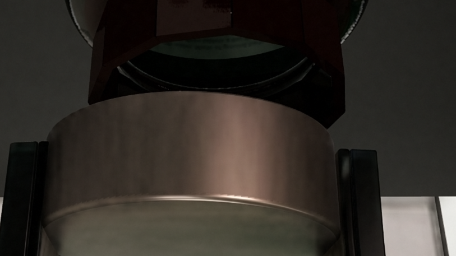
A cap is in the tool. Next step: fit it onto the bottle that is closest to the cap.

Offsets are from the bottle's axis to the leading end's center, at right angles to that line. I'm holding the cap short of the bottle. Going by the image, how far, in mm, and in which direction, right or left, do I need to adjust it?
5 mm, right

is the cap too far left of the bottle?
yes

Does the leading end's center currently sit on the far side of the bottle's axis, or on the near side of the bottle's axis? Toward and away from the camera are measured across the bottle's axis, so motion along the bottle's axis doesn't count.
far side

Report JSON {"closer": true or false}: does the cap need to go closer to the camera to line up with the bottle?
{"closer": true}

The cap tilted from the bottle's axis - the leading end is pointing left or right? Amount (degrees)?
0°

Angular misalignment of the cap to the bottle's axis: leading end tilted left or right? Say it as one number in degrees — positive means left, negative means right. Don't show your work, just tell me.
0

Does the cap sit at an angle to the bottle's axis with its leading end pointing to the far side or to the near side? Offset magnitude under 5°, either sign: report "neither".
near side

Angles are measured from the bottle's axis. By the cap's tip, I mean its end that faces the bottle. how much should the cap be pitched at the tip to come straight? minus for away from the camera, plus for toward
-6°
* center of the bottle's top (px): (217,107)
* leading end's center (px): (188,153)
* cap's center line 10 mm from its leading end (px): (188,203)
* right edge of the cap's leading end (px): (332,154)
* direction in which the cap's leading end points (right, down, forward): [0.02, -0.92, 0.39]
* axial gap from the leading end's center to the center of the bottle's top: 6 mm
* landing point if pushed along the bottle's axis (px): (189,125)
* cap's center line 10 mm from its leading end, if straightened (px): (188,201)
